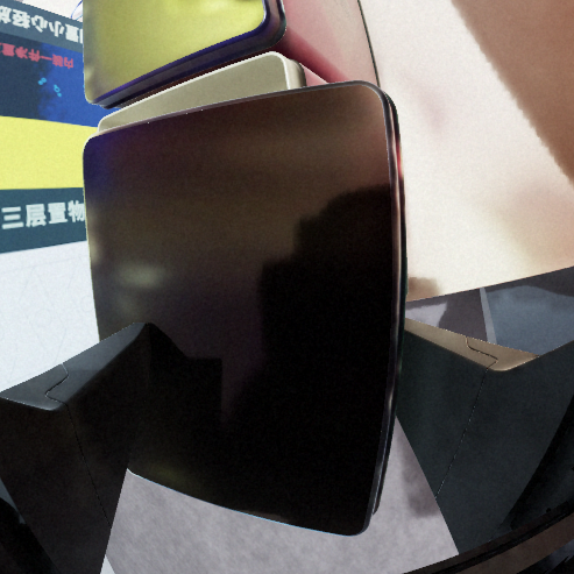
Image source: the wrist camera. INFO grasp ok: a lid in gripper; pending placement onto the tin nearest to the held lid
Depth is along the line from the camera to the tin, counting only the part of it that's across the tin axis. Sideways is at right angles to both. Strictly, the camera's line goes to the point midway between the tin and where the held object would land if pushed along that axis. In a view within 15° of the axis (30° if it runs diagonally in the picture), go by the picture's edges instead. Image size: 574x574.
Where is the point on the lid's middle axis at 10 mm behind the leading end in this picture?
(217, 342)
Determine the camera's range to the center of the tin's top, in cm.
13.1 cm
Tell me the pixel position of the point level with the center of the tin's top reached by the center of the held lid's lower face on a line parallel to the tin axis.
(256, 318)
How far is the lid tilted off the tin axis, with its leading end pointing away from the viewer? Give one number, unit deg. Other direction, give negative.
7
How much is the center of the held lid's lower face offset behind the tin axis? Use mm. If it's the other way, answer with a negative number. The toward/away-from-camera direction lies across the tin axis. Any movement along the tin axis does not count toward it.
-17.0
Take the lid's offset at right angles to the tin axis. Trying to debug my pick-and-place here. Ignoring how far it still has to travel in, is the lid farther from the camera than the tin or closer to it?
Closer
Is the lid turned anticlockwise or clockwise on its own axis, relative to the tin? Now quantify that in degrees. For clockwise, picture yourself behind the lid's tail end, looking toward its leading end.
Clockwise, 3°
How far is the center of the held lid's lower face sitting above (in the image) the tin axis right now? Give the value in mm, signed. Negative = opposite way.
-26.3
